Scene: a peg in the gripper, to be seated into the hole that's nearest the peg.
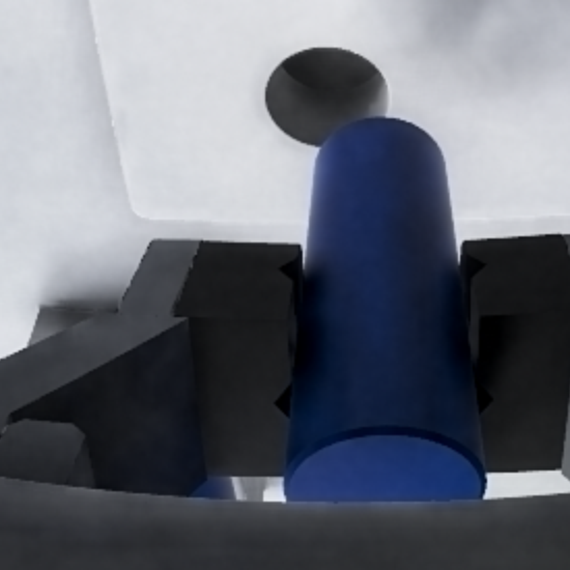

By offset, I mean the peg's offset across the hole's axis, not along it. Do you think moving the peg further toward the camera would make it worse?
Yes

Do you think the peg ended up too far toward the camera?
Yes

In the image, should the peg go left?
Yes

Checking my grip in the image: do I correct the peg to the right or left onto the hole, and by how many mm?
Left, 7.0 mm

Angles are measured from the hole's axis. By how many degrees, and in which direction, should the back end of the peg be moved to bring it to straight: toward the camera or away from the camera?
8°, away from the camera

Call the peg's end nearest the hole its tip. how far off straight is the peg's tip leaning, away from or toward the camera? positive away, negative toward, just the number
+8°

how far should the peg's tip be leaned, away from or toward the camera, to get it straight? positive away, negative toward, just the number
-8°
